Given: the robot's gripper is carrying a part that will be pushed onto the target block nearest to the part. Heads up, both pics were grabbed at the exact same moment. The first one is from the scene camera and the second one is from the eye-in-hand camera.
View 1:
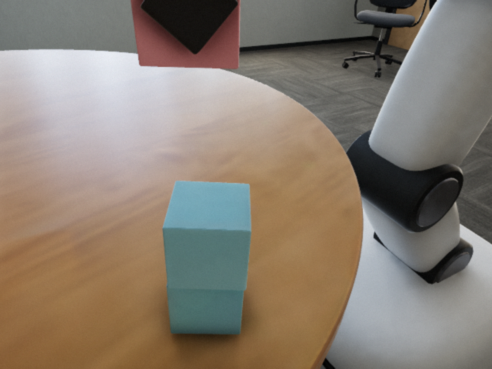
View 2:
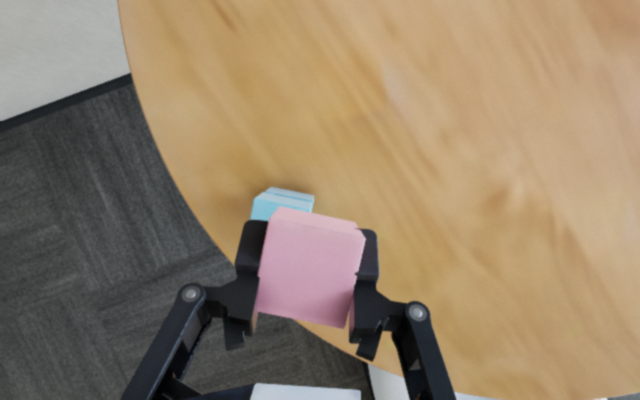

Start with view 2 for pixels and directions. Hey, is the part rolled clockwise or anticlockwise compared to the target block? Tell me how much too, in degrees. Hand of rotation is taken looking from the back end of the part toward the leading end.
0°
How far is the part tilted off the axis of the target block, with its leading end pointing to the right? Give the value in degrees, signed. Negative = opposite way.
0
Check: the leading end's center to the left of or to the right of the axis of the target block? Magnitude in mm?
right, 18.0 mm
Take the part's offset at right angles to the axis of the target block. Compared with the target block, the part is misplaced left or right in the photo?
Right
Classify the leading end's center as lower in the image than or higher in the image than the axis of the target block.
higher
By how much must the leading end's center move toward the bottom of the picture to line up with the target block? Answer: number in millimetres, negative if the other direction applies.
2.8
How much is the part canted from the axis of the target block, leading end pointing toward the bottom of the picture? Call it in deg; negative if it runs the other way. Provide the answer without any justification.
2
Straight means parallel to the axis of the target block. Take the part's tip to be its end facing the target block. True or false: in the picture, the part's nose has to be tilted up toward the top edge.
True
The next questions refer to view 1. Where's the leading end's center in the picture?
[194, 55]
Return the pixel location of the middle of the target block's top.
[210, 203]
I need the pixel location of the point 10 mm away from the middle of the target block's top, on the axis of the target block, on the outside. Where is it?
[210, 180]
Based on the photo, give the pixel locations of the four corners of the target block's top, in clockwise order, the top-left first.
[175, 179], [250, 182], [252, 231], [161, 228]
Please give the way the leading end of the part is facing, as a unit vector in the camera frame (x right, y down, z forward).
[-0.03, 0.83, 0.55]
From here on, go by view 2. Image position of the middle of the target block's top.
[276, 232]
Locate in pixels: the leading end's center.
[309, 251]
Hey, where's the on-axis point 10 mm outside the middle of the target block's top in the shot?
[274, 236]
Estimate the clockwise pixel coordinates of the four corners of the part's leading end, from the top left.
[279, 205], [355, 222], [338, 295], [263, 280]
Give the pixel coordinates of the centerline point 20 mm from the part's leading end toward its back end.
[308, 265]
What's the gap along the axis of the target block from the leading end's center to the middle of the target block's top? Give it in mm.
48.8 mm
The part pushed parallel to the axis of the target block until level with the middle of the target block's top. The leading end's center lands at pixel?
[311, 226]
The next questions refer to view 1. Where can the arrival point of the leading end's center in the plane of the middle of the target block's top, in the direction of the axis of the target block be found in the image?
[197, 178]
